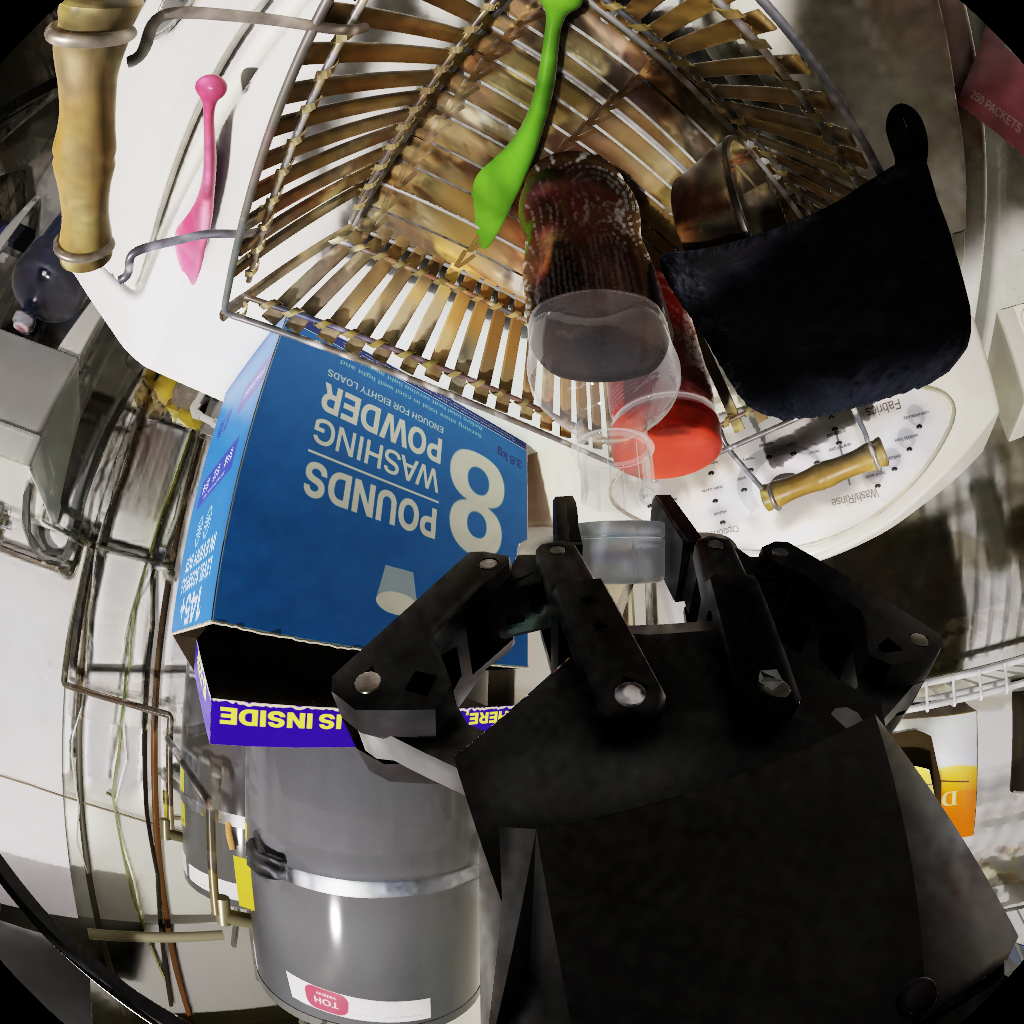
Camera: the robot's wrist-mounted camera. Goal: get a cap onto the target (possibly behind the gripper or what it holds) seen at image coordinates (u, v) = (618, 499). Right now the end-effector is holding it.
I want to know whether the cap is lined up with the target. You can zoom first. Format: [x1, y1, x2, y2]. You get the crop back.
[540, 450, 730, 640]
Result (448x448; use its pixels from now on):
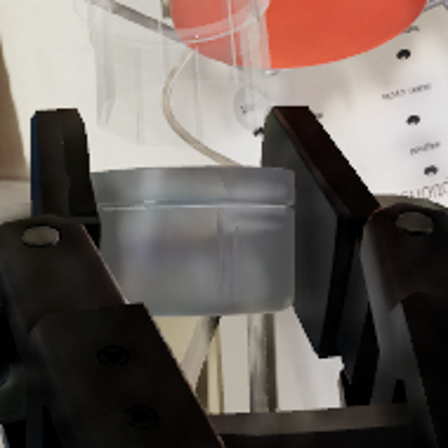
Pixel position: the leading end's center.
[186, 174]
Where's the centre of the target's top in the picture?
[184, 115]
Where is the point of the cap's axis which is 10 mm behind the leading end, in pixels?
[187, 245]
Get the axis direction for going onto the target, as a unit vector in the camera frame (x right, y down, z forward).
[0.03, -0.93, 0.37]
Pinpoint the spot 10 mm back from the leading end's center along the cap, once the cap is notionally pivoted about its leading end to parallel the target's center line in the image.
[189, 242]
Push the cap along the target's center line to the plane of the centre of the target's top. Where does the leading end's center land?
[182, 111]
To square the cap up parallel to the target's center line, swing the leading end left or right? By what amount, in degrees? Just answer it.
left, 2°
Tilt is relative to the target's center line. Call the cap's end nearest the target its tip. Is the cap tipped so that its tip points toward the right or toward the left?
Its tip points toward the right.
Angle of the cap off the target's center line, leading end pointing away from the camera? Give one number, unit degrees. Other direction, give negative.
-16
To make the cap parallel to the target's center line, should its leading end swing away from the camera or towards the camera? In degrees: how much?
away, 16°
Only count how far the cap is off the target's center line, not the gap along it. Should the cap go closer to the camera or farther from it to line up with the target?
Farther
